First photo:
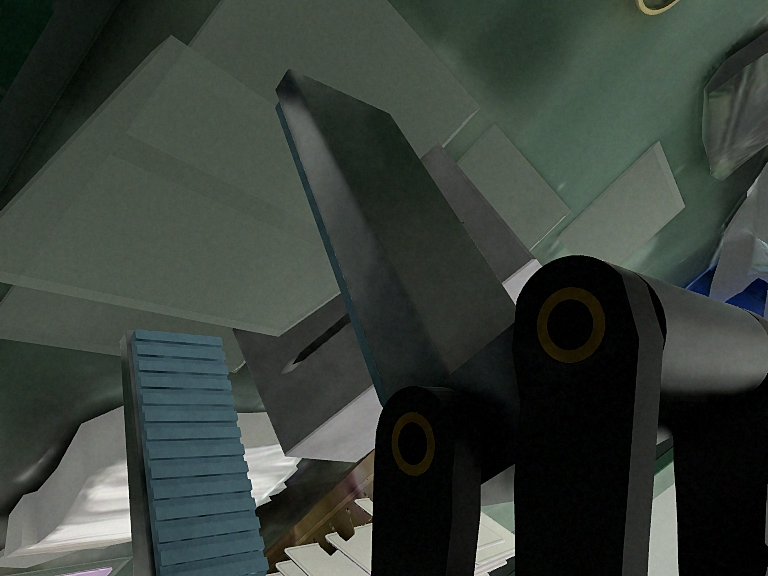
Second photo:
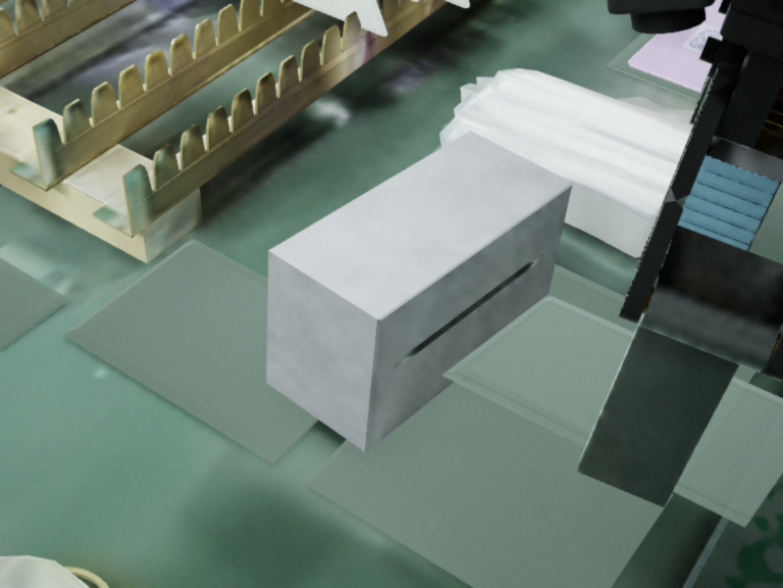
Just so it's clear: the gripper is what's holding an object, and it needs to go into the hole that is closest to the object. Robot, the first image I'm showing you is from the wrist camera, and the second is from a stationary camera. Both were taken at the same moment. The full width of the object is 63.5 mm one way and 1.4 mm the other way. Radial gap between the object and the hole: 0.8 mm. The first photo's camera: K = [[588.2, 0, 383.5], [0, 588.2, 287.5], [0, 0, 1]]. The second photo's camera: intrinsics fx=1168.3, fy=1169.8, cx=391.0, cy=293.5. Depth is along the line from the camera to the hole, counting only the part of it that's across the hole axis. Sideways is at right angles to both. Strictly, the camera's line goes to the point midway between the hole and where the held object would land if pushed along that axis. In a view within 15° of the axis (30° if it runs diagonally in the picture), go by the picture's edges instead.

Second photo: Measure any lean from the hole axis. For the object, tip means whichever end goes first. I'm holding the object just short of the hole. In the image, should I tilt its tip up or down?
Up
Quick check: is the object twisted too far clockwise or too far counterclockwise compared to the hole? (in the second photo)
clockwise
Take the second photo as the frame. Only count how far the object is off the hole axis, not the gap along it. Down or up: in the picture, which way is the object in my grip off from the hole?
down
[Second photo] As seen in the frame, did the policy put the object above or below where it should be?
Below
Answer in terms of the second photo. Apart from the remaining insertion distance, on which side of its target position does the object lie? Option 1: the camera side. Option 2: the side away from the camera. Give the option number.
1
